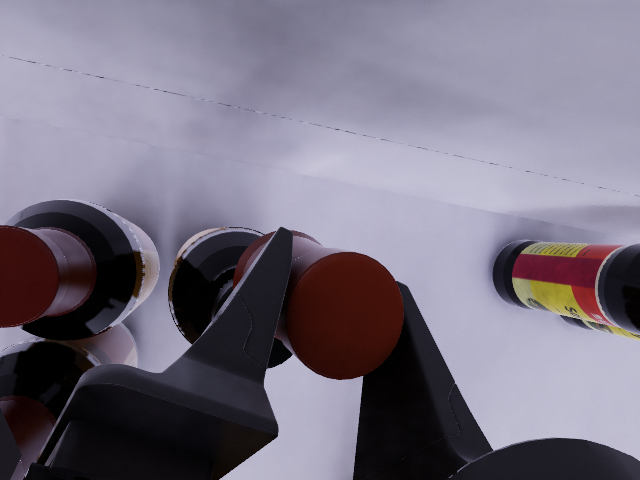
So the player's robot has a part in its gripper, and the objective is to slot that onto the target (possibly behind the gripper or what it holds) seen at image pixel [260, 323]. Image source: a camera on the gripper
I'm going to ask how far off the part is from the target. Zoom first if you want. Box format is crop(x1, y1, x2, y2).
crop(180, 130, 480, 430)
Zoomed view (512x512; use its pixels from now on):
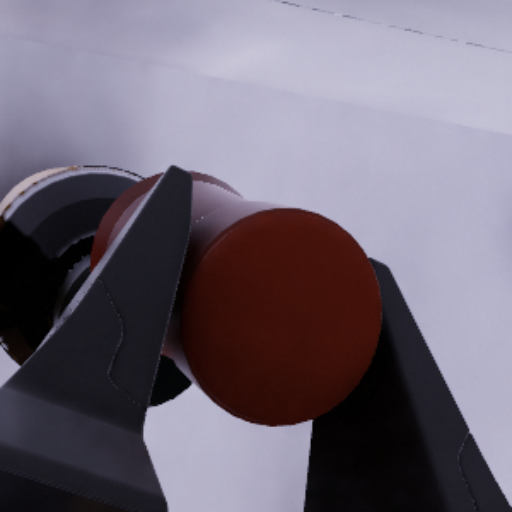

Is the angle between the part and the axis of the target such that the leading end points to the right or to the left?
left

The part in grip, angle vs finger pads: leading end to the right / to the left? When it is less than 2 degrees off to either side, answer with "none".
none

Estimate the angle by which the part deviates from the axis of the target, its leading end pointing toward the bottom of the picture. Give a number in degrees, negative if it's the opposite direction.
-3

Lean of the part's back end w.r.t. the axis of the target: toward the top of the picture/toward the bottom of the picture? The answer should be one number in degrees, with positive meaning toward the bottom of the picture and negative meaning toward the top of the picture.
3

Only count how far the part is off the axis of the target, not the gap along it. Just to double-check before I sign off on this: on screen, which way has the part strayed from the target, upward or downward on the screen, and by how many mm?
Upward, 13.9 mm

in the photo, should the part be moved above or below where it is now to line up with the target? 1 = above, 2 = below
2
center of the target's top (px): [137, 330]
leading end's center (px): [182, 263]
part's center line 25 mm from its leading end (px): [220, 281]
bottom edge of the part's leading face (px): [181, 357]
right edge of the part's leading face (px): [269, 260]
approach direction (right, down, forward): [-0.26, 0.00, 0.97]
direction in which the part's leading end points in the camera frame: [-0.34, -0.05, 0.94]

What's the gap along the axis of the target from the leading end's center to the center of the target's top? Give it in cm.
Unclear from nearly end-on: about 0.00 to 1.10 cm. A side view would help.
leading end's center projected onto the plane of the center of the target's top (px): [178, 262]
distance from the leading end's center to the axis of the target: 1.65 cm
